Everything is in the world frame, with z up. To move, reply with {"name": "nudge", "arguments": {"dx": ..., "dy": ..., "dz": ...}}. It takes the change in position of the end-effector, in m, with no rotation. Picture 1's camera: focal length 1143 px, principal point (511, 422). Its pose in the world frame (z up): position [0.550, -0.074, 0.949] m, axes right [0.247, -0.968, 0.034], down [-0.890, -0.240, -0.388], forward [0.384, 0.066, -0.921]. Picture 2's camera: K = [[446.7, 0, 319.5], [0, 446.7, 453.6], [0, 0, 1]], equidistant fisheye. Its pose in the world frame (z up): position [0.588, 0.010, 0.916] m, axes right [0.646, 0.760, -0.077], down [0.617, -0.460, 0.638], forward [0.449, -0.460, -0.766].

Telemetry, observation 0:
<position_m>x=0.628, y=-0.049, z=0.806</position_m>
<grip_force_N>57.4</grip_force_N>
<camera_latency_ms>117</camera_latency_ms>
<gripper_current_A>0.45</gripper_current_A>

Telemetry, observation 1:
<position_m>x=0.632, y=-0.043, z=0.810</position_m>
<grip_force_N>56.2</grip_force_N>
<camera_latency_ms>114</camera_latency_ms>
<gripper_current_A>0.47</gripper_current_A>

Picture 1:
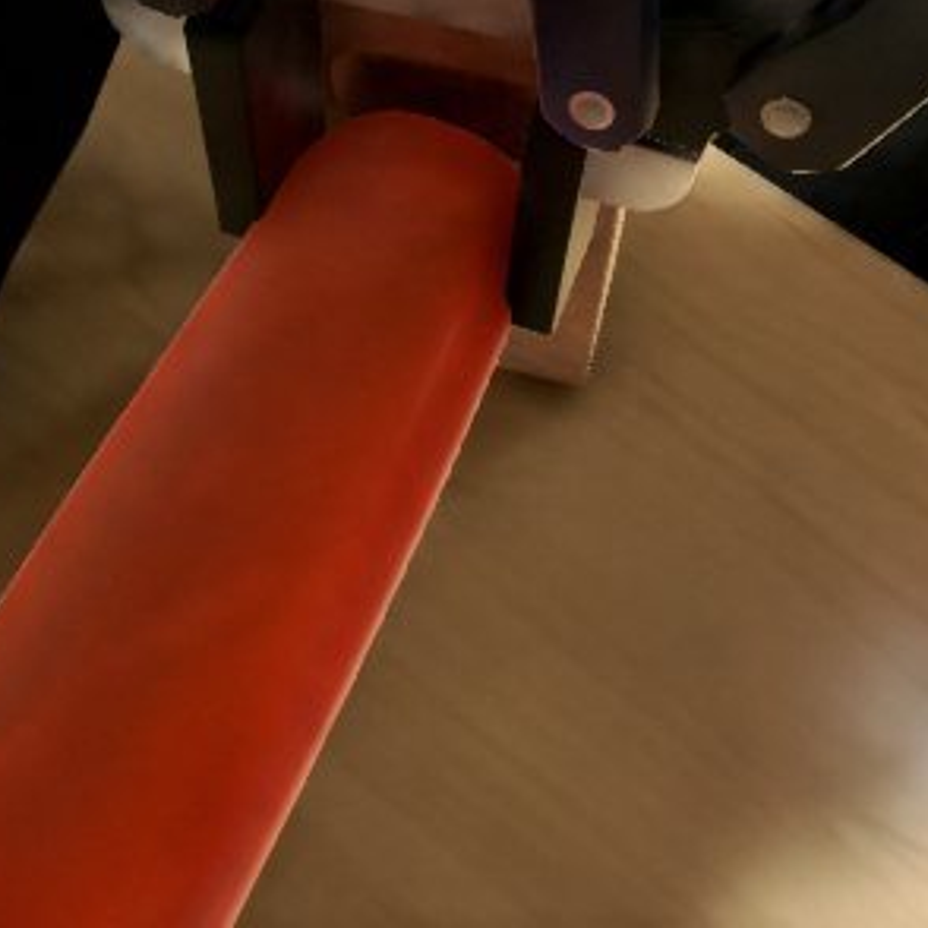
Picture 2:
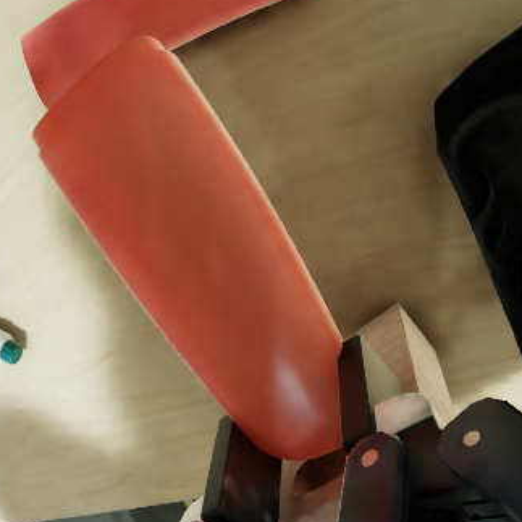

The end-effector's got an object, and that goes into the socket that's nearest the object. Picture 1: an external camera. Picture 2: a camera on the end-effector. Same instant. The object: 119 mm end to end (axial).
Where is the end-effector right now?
x=0.632, y=-0.043, z=0.810
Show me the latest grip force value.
56.2 N
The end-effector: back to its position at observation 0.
{"name": "nudge", "arguments": {"dx": -0.004, "dy": -0.006, "dz": -0.004}}
